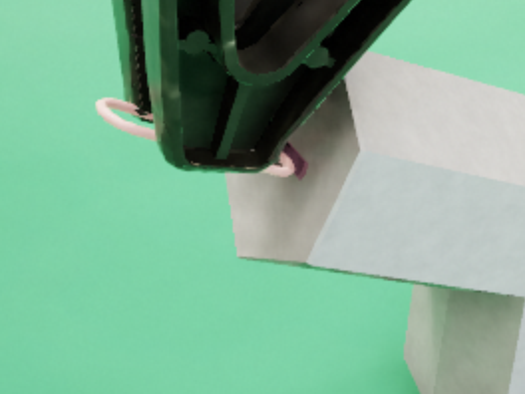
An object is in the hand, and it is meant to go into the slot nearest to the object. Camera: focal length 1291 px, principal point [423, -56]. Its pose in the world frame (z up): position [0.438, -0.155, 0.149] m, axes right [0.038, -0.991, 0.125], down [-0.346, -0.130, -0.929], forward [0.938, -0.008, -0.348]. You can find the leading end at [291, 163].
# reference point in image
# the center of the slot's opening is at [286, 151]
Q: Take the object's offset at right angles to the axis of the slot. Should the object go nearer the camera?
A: No

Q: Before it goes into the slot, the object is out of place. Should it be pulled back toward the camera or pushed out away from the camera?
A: Pushed out

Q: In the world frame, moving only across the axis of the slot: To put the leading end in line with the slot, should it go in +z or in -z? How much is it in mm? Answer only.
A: +z, 0.4 mm

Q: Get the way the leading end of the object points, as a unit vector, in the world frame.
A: [0.48, -0.76, -0.43]

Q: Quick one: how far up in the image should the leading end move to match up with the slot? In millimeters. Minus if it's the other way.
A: 1.4

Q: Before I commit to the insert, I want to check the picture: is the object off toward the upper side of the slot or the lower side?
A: It's off toward the lower side in the picture.

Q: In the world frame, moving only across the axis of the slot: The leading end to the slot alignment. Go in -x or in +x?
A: +x

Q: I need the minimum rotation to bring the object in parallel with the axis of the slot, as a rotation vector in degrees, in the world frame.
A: [-4, -2, 0]

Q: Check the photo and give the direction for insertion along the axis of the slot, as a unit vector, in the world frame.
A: [0.50, -0.79, -0.36]

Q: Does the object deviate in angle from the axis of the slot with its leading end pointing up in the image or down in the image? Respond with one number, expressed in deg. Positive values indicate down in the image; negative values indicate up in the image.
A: 4

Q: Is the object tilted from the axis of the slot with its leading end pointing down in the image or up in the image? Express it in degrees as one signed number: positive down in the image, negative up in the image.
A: 4

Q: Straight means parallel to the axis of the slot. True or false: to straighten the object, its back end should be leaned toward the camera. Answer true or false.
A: false

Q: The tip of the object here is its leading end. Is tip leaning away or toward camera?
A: away

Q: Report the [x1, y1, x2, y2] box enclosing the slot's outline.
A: [269, 129, 304, 175]

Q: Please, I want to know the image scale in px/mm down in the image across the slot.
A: 7.9

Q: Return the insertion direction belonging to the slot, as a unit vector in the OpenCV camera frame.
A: [0.75, 0.27, 0.60]

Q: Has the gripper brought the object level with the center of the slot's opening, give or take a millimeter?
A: yes

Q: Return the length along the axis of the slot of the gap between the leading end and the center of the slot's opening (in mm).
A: 0.4 mm

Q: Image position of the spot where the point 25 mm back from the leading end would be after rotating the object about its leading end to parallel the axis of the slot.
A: [114, 127]

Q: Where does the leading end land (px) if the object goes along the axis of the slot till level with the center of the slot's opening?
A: [293, 164]
